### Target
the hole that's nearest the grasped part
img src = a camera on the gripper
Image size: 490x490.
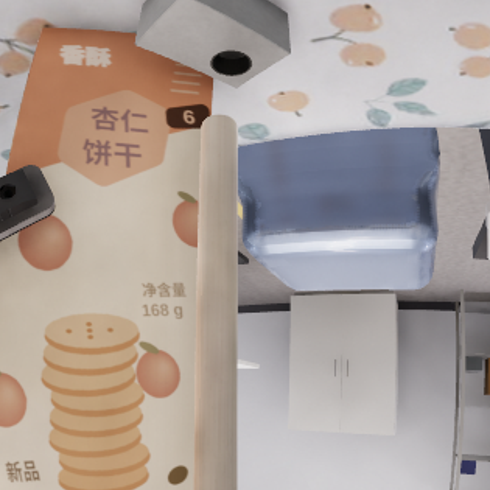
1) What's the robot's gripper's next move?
Tilt the grasped part's tail end 6 degrees farther from the camera, pivoting on its leading end. Move the grasped part 4 mm right. Then push it straight in.
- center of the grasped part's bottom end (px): (219, 121)
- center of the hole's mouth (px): (231, 63)
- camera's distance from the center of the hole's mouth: 22.8 cm
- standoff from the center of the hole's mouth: 37 mm
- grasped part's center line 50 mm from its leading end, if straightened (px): (216, 220)
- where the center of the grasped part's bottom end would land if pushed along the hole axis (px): (221, 63)
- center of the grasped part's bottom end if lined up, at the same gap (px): (229, 121)
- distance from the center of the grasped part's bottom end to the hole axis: 4 mm
